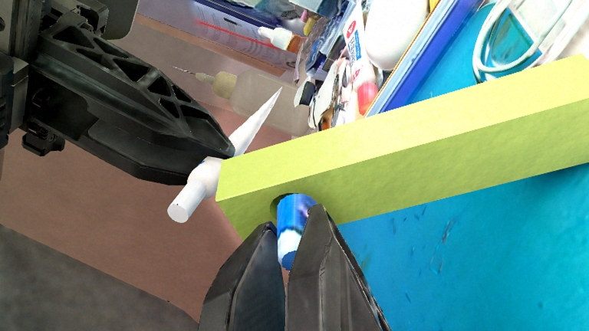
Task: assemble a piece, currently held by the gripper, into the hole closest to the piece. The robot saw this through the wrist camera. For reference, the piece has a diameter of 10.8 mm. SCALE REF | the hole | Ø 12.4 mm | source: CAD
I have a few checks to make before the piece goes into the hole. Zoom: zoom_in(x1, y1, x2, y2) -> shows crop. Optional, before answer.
zoom_in(220, 160, 370, 310)
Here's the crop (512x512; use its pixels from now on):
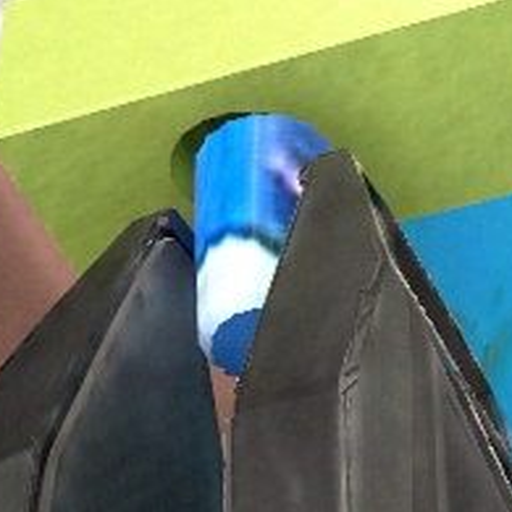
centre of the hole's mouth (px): [246, 166]
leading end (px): [265, 164]
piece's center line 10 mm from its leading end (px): [265, 254]
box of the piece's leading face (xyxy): [196, 110, 336, 217]
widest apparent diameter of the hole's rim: 153 px
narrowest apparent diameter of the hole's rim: 106 px
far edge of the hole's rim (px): [246, 218]
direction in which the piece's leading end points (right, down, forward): [0.01, -0.58, 0.82]

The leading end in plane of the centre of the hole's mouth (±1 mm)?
no
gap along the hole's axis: 5 mm
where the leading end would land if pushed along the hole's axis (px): [265, 116]
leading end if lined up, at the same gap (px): [245, 215]

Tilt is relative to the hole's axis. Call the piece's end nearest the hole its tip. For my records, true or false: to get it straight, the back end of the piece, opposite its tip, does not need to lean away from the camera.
False

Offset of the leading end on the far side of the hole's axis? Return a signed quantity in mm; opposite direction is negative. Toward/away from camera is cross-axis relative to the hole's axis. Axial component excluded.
-6

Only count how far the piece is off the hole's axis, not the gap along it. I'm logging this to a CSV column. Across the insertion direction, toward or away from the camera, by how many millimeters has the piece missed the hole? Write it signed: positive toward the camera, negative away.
6

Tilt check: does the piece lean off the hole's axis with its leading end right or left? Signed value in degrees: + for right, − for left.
+1
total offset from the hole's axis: 6 mm
